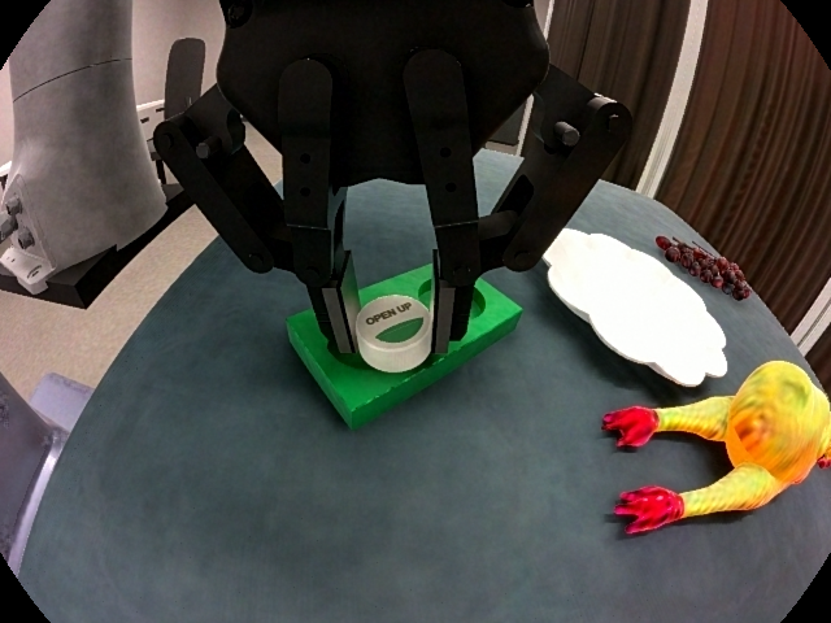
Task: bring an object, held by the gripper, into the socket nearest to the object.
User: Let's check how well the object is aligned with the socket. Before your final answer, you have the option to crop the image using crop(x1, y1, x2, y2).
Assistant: crop(230, 210, 500, 480)
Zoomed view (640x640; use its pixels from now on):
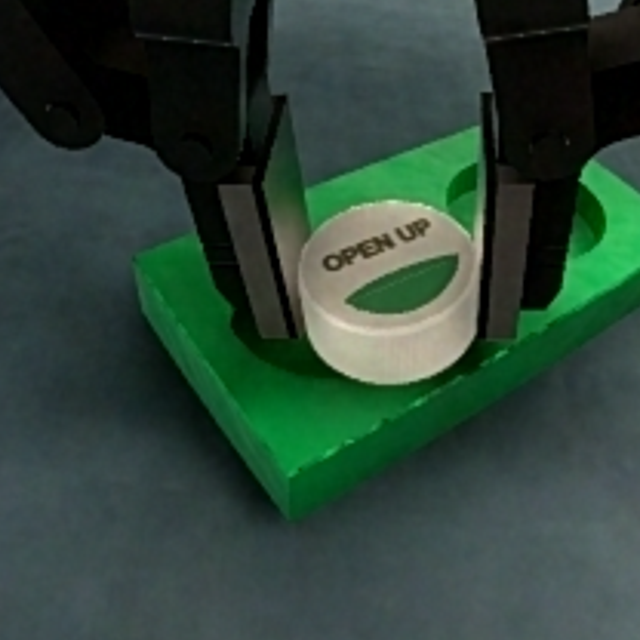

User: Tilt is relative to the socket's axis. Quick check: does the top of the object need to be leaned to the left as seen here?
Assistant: No.

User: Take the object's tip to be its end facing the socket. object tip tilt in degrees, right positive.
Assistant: 8

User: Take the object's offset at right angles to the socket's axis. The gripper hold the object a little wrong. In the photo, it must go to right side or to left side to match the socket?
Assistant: Left side

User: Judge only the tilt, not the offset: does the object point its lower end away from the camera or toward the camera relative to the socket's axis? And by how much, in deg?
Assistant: 4° away

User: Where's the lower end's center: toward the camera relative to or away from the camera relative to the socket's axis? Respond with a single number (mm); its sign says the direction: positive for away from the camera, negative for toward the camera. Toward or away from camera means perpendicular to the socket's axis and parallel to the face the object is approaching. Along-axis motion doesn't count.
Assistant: -4.5
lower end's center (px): [392, 312]
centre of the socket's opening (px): [324, 300]
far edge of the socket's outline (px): [332, 235]
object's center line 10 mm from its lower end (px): [388, 275]
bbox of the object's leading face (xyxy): [305, 250, 479, 384]
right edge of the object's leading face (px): [479, 311]
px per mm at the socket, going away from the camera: 3.8
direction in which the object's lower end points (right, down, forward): [0.01, 0.70, 0.71]
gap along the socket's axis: 2.8 mm
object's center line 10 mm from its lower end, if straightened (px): [397, 273]
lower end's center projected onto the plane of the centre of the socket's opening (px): [390, 323]
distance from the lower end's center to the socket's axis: 13.4 mm
